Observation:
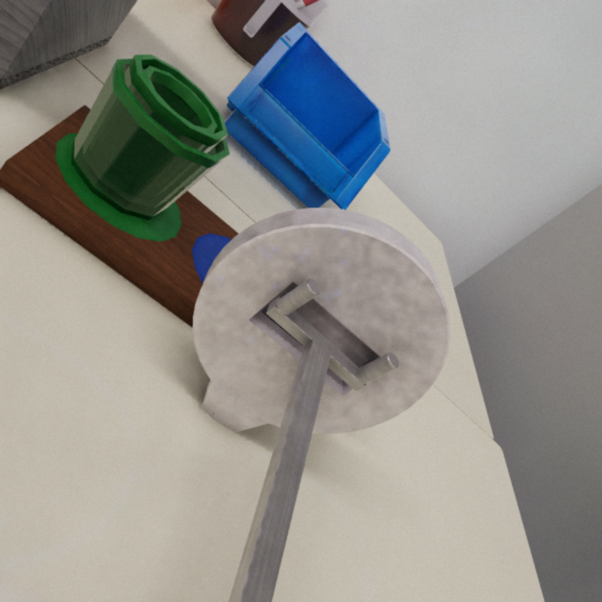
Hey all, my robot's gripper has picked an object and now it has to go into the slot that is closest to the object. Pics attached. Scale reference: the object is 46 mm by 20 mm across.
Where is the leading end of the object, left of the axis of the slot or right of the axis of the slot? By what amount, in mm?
Right, 5.5 mm
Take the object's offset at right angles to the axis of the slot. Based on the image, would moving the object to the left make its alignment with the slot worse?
No
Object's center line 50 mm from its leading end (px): (307,447)
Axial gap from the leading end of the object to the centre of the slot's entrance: 5.6 mm
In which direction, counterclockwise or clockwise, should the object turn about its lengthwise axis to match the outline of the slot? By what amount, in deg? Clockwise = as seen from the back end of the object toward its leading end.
Counterclockwise, 1 degree
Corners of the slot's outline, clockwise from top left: (248,319), (293,281), (388,363), (342,396)
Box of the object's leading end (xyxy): [269, 274, 399, 380]
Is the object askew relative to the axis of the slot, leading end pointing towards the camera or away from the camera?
Towards
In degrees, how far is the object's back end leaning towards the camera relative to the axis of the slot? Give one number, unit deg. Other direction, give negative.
-8
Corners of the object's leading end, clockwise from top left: (269,302), (309,274), (399,358), (358,380)
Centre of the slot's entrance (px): (319,342)
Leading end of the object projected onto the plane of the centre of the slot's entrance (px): (335,321)
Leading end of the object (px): (335,330)
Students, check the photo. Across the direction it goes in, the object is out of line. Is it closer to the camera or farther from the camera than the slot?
Closer
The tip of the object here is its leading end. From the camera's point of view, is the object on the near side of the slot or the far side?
The near side.
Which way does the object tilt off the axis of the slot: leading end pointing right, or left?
Right
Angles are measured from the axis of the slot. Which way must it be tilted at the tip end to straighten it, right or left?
left
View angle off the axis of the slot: 36 degrees
